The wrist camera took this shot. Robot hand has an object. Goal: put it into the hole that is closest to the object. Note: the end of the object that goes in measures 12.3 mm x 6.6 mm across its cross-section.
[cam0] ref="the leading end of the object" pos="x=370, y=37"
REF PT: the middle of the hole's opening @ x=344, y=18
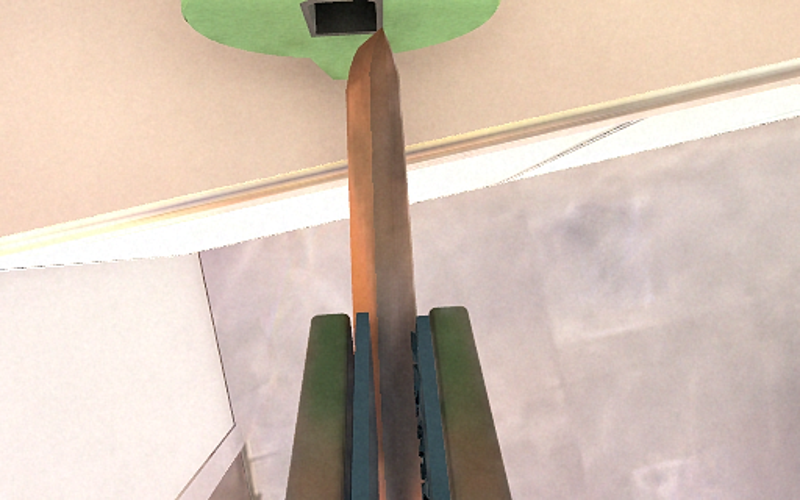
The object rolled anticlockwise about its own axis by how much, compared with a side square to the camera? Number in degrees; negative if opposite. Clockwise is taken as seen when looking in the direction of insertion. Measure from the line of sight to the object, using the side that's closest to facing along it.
-22.4
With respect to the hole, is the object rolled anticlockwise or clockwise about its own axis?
clockwise
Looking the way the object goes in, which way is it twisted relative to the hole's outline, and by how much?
Clockwise, 22.5°
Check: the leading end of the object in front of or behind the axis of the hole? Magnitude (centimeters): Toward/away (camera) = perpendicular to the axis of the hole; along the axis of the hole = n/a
0.0 cm
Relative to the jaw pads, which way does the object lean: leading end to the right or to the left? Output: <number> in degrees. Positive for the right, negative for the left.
+0.7
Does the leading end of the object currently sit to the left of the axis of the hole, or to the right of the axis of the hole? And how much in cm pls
right, 0.4 cm
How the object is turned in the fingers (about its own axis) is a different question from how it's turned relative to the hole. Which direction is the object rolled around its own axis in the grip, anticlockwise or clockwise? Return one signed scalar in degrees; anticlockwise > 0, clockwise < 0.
-23.7
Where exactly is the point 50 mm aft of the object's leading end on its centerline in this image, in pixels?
x=385, y=336
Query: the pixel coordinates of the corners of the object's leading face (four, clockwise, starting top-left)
x=353, y=47, x=379, y=24, x=388, y=25, x=361, y=48
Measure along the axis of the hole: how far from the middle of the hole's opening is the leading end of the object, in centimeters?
0.3 cm
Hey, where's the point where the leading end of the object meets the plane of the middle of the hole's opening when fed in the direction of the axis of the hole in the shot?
x=368, y=17
